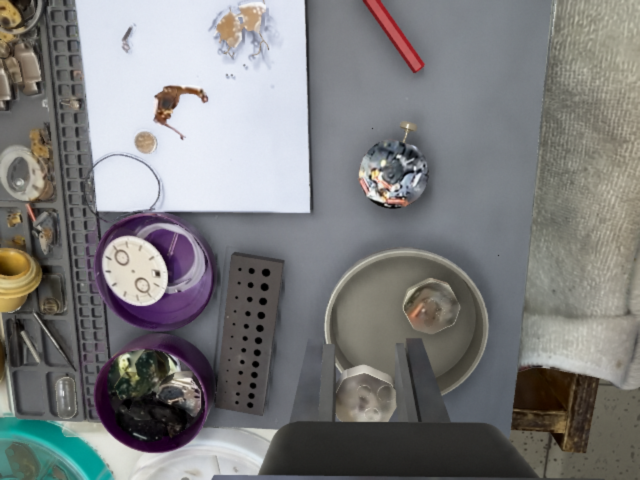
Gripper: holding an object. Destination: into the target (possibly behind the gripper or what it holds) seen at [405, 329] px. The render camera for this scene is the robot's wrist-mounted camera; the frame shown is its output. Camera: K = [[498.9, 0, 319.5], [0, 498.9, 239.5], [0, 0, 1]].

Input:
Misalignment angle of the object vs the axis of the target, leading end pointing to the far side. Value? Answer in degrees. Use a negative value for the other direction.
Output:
-4.4
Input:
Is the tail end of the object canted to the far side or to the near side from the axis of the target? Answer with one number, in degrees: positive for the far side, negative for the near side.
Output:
+4.4
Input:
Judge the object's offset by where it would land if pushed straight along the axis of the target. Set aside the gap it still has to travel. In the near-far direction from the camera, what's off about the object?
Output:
It's too near the camera.
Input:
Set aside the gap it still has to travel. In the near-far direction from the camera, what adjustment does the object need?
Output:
Move it farther from the camera.
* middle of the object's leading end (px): (364, 393)
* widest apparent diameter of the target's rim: 154 px
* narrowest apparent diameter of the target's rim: 143 px
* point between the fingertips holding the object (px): (364, 364)
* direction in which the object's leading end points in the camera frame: [0.05, -0.28, 0.96]
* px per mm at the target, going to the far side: 2.2
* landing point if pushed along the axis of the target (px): (361, 303)
